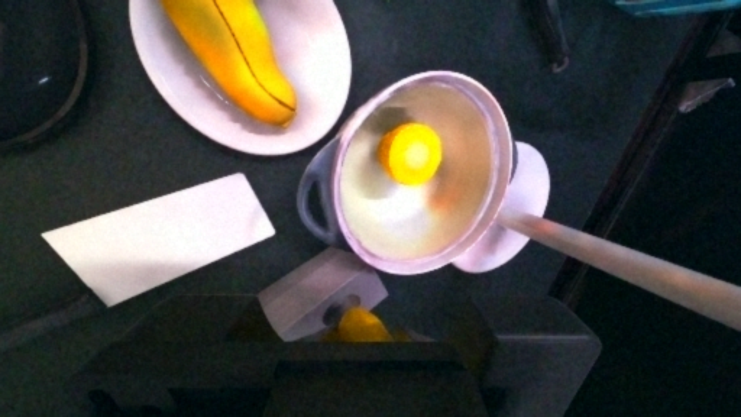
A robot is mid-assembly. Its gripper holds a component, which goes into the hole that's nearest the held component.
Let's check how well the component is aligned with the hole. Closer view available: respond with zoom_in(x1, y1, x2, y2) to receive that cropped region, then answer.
zoom_in(280, 210, 430, 360)
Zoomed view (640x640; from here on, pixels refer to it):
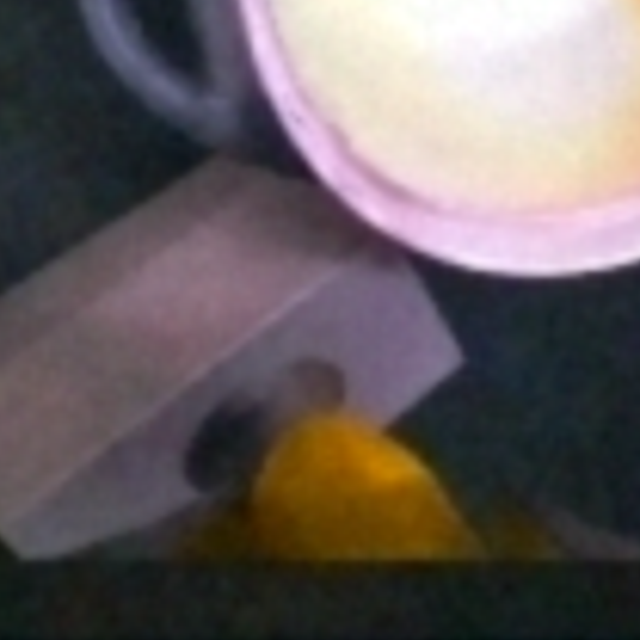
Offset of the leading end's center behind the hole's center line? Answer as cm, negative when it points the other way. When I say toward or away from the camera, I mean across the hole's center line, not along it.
-0.4
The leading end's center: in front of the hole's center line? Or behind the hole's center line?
In front
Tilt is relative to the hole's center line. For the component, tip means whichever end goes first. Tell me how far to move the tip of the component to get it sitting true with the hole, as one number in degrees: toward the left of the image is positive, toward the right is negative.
12°
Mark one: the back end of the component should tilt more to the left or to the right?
right
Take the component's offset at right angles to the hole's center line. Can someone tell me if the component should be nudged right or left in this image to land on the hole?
It should be nudged left.
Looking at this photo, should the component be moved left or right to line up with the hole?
It should be moved left.
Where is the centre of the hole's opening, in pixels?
[268, 427]
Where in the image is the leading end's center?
[310, 423]
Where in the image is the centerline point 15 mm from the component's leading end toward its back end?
[336, 511]
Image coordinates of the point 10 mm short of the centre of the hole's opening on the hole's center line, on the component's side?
[294, 477]
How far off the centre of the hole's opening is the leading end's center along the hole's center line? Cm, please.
0.6 cm
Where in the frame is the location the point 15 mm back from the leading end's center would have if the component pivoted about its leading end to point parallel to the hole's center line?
[355, 501]
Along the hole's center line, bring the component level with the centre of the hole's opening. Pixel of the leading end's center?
[293, 394]
